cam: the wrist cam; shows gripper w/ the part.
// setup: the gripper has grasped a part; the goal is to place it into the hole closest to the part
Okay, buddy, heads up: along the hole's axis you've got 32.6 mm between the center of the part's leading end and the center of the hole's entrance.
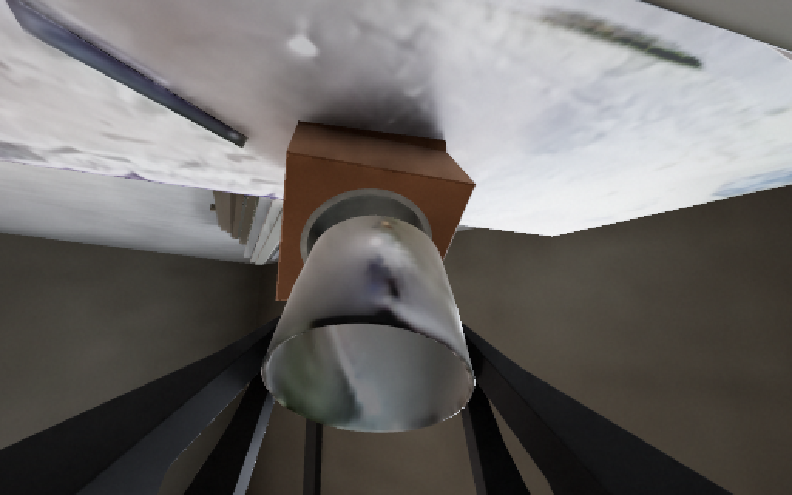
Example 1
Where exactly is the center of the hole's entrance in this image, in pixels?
[368, 248]
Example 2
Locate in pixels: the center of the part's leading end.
[376, 267]
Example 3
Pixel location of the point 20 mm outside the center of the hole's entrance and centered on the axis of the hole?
[372, 272]
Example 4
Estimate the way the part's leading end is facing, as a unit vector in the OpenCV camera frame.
[0.03, -0.58, 0.82]
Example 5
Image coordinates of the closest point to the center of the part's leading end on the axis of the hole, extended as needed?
[374, 290]
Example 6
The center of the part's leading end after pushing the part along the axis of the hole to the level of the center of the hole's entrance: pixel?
[369, 227]
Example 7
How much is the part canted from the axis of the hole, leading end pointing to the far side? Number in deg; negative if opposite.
-1
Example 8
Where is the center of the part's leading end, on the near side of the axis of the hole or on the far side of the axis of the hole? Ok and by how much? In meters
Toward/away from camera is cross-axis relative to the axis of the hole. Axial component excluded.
Near side, 0.014 m
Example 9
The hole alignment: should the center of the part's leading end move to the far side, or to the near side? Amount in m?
Far side, 0.014 m
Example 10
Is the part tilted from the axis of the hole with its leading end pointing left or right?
Right
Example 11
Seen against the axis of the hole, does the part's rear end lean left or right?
Left
